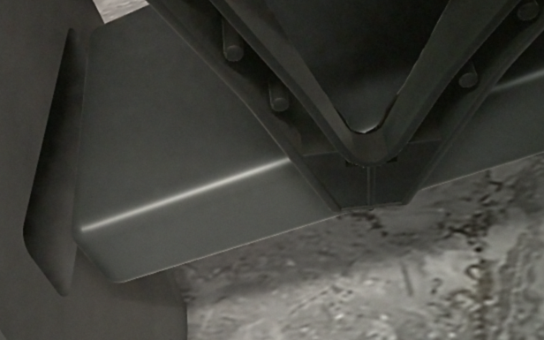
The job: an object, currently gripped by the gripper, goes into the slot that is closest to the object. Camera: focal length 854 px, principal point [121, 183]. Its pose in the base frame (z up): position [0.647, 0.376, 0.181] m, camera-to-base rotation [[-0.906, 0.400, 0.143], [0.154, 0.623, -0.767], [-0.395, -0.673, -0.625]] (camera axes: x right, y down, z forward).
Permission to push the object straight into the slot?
Not yet. Tilt the object's rear end 6° toward the bottom of the picture, pivoting on its leading end. Shift the object 1.1 mm toward the top of the picture and 5.8 mm toward the viewer. Then guide it straight in.
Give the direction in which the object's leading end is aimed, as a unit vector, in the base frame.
[0.97, -0.21, -0.08]
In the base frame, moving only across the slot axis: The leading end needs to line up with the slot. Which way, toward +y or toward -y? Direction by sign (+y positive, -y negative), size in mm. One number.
+3.7
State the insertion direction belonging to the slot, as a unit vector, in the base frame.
[0.97, -0.26, 0.00]
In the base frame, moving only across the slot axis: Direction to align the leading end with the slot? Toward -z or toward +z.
+z
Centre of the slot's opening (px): [68, 149]
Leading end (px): [95, 147]
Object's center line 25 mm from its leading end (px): [198, 108]
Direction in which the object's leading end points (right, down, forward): [-0.88, 0.31, 0.35]
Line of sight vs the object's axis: 69°
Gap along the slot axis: 3.8 mm
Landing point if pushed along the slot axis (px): [79, 151]
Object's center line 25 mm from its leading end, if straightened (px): [202, 119]
